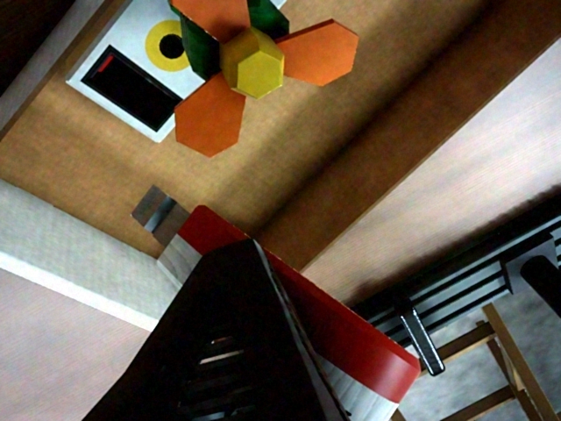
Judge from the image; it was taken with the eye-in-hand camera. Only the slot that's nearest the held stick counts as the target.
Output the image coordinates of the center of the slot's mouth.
(134, 91)

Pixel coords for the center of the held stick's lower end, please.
(174, 220)

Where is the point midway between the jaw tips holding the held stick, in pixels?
(276, 304)

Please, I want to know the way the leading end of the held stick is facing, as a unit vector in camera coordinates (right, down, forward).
[-0.57, -0.34, 0.75]

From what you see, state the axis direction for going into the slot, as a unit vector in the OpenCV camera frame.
[-0.27, -0.57, 0.77]

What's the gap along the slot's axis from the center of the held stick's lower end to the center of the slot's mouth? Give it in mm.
86.2 mm

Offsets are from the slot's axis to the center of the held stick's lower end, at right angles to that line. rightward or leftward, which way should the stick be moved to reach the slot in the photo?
leftward

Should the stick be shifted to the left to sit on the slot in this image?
Yes

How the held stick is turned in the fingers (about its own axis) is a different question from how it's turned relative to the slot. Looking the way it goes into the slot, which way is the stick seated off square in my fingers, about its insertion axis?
Counterclockwise

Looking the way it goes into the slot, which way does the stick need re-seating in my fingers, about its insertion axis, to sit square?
Clockwise

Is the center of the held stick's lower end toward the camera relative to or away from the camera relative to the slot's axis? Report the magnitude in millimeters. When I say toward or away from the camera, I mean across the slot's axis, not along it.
13.6 mm away

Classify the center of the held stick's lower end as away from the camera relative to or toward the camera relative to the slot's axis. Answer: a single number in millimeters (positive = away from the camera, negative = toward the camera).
13.6

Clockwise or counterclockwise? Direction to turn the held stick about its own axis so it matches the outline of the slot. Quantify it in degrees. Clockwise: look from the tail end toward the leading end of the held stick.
4° counterclockwise

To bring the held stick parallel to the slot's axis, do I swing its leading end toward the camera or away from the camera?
toward

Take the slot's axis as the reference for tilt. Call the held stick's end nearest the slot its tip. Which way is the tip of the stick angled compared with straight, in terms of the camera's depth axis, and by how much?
Away from the camera, 10°

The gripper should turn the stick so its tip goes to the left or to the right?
So the tip goes to the right.

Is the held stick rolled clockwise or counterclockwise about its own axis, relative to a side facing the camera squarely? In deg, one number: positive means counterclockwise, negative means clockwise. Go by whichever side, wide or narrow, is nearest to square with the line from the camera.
6

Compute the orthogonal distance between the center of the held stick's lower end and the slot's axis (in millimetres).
14.9

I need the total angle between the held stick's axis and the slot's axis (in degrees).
22
